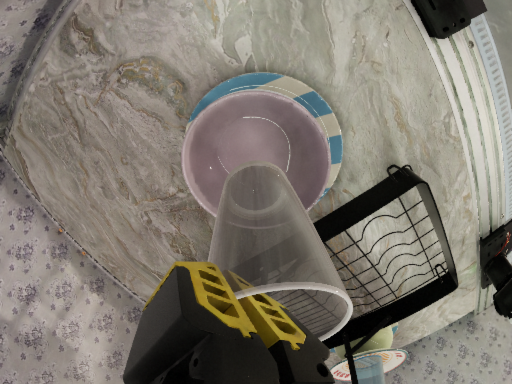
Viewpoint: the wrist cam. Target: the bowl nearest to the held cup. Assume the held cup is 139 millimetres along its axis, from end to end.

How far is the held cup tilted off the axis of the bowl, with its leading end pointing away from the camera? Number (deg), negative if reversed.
-3
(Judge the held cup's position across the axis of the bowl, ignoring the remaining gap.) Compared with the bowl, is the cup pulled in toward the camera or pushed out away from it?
Pushed out
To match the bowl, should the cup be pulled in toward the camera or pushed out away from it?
Pulled in
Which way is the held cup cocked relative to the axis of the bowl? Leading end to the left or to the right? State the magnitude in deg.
9° left
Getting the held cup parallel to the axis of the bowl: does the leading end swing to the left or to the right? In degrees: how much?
9° right
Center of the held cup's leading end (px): (256, 189)
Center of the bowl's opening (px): (254, 168)
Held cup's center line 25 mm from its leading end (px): (258, 204)
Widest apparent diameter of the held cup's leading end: 65 px
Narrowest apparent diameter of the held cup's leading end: 54 px
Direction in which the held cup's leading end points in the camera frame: [-0.08, -0.55, 0.83]
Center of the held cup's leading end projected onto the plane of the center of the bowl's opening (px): (257, 178)
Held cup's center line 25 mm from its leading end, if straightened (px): (254, 203)
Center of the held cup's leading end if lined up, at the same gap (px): (252, 178)
